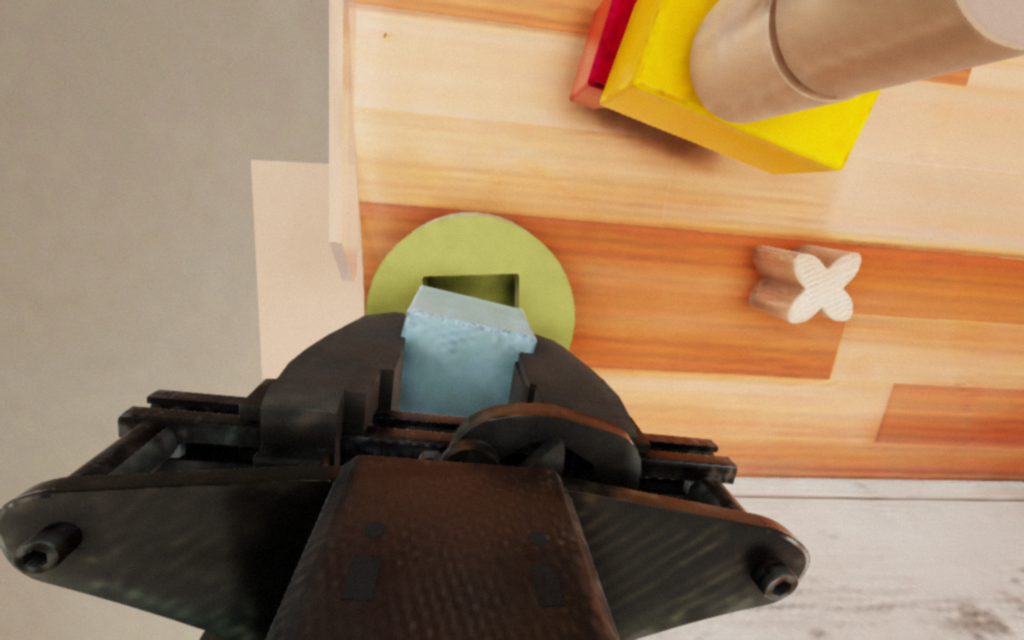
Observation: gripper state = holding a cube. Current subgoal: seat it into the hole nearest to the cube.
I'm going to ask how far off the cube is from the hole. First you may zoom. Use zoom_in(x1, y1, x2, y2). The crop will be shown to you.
zoom_in(370, 210, 620, 460)
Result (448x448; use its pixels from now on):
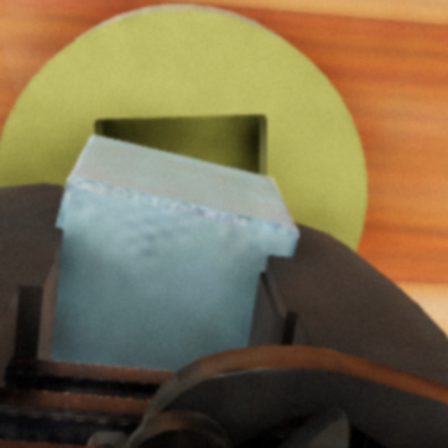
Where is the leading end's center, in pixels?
(160, 244)
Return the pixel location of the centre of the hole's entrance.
(183, 201)
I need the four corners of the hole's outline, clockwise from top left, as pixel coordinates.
(93, 117), (267, 114), (267, 280), (103, 286)
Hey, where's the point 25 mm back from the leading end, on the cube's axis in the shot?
(158, 308)
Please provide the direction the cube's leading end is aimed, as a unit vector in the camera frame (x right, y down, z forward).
[-0.10, -0.27, 0.96]
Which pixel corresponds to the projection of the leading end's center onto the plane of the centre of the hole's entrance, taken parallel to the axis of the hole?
(163, 197)
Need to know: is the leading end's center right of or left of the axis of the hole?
Left
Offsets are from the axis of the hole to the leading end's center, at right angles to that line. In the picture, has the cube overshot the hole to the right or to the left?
It has overshot to the left.
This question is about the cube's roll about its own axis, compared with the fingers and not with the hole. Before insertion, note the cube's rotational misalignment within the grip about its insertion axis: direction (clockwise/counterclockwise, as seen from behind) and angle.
Clockwise, 7°
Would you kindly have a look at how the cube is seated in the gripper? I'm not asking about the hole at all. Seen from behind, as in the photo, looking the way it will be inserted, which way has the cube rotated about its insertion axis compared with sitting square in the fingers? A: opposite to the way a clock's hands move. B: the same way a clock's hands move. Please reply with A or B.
B
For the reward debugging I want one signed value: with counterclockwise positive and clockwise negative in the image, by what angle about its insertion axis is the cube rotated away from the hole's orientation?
-16°
